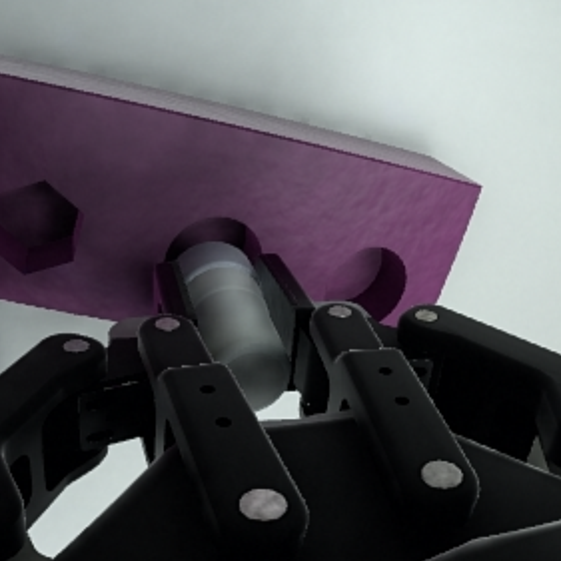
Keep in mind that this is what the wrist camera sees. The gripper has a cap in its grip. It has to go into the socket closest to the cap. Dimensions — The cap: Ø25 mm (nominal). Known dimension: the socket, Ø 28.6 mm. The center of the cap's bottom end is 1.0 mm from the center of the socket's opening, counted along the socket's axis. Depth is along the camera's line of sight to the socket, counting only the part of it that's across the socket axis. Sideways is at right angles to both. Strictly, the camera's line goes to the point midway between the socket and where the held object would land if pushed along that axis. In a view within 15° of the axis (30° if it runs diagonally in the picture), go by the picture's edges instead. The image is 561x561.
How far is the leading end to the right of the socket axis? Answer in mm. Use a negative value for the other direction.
-3.1
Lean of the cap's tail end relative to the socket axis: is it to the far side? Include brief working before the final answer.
If it were straight, the cap would be seen about 30° from end-on
It's seen about 27° from end-on
Its tail end leans 30 - 27 = 3° to the near side, so its leading end points to the far side
Answer: no
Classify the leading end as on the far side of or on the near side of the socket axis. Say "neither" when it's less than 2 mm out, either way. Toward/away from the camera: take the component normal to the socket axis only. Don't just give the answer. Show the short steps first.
Leading end at [209, 281], socket at [213, 263]
Gap along the axis ≈ 1.0 mm
Pushed straight in, it lands at [209, 280]
Its miss has a component of 12.8 px to the far side
Scale that way ≈ 3.05 px/mm
Offset = 12.8 / 3.05 = 4.2 mm
Answer: far side
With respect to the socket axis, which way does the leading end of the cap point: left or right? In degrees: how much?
0°
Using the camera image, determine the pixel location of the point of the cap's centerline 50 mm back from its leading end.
[249, 379]
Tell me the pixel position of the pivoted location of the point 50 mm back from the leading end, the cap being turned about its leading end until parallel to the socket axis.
[254, 386]
